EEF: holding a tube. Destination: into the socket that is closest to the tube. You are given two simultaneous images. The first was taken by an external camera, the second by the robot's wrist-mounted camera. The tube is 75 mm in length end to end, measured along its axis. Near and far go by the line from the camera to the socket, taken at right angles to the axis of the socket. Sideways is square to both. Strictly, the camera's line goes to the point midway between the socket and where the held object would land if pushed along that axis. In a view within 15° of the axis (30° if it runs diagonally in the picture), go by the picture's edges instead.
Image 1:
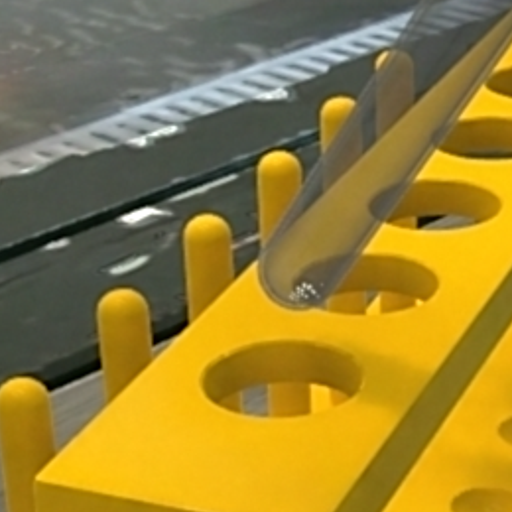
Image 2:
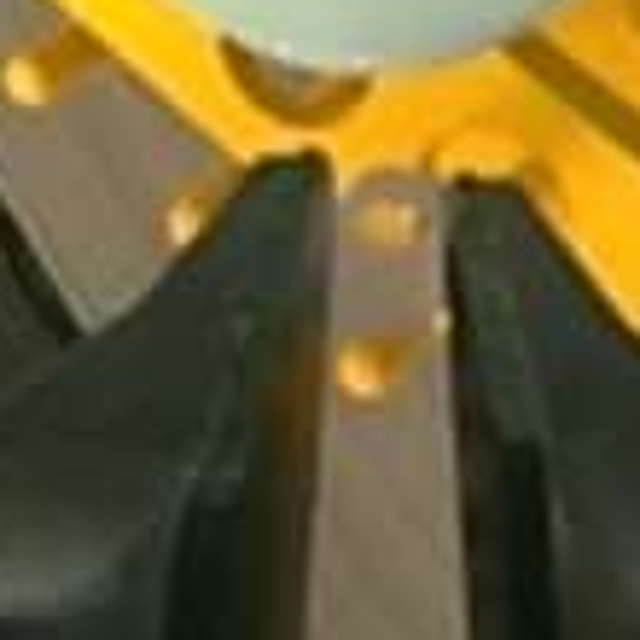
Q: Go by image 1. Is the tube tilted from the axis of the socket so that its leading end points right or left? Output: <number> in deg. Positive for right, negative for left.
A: -28

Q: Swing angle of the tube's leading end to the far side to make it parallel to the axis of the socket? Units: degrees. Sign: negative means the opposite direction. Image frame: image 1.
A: -21

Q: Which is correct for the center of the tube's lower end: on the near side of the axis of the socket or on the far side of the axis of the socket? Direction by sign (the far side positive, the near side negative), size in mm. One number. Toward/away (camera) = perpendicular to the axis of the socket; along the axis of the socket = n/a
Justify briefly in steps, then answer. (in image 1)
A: Image 1: leading end at (280, 295), socket at (282, 377)
Image 2: leading end at (390, 209), socket at (490, 213)
Let g be the gap along the axis, d the offset away from image 1's camera, and s the offset to the right in image 1
s ≈ 0.3 mm
In image 1 it looks 11.3 mm out along the axis: 0.88 g + 0.47 d = 11.3
In image 2 it looks -9.4 mm across the axis (right is positive): -0.9 d - 0.44 s = -9.4
Solving: g = 7.3 mm, d = 10.3 mm
Answer: 10.3

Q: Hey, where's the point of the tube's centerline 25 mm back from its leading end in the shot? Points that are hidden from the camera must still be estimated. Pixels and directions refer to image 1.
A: (365, 171)

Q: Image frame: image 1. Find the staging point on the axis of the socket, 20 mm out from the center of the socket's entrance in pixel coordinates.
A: (275, 240)

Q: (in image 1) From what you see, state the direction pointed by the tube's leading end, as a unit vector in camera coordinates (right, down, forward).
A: [-0.42, 0.61, 0.68]

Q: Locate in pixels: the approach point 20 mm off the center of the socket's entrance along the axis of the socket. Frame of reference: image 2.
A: (424, 288)

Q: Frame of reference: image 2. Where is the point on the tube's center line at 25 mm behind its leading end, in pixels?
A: (388, 224)

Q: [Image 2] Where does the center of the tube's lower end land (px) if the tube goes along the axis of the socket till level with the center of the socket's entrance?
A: (415, 185)

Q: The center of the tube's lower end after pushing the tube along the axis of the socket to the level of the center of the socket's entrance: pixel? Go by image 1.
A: (283, 342)

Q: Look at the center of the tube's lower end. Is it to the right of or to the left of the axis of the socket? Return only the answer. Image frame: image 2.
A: Left

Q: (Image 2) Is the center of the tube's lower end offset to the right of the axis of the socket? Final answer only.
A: No
